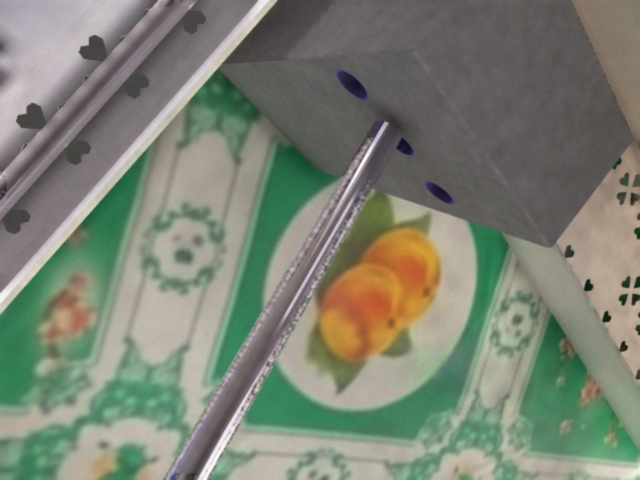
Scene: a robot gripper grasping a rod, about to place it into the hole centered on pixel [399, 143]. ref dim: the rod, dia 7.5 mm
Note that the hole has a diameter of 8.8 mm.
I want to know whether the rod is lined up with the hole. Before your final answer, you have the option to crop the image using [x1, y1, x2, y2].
[310, 50, 470, 210]
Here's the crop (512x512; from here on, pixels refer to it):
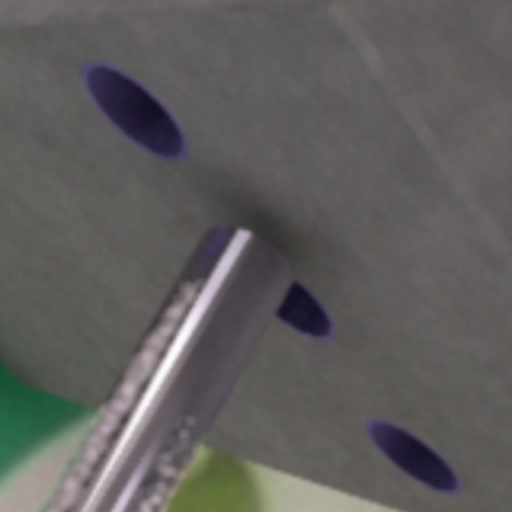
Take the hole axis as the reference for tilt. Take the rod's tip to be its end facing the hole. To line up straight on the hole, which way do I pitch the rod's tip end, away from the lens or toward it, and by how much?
Toward the lens, 13°
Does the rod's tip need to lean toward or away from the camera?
It needs to lean toward the camera.
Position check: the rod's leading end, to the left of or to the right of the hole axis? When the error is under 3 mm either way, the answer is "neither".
left
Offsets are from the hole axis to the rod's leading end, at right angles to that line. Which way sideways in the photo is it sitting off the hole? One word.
left
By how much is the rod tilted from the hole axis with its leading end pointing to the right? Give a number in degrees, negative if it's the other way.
-8
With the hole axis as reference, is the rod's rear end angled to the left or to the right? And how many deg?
8 degrees right
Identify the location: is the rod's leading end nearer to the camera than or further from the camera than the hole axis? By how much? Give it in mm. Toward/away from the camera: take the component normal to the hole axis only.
9.1 mm nearer
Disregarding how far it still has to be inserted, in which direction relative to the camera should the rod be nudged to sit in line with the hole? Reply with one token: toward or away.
away
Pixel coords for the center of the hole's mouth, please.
(285, 298)
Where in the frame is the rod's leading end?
(246, 262)
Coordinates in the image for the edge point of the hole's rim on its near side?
(298, 283)
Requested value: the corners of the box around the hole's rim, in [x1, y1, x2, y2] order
[240, 259, 330, 336]
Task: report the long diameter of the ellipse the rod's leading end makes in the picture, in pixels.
102
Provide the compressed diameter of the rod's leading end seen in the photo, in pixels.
56
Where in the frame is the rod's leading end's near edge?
(262, 238)
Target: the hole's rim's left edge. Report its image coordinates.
(241, 262)
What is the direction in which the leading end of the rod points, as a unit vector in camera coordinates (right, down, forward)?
[0.48, -0.82, 0.31]
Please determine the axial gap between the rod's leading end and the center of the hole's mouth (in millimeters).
2.9
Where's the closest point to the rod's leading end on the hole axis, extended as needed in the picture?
(262, 326)
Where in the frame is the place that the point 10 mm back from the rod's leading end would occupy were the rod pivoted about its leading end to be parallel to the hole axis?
(161, 365)
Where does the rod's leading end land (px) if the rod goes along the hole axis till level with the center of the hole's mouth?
(270, 232)
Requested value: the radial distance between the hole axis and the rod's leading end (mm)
10.0
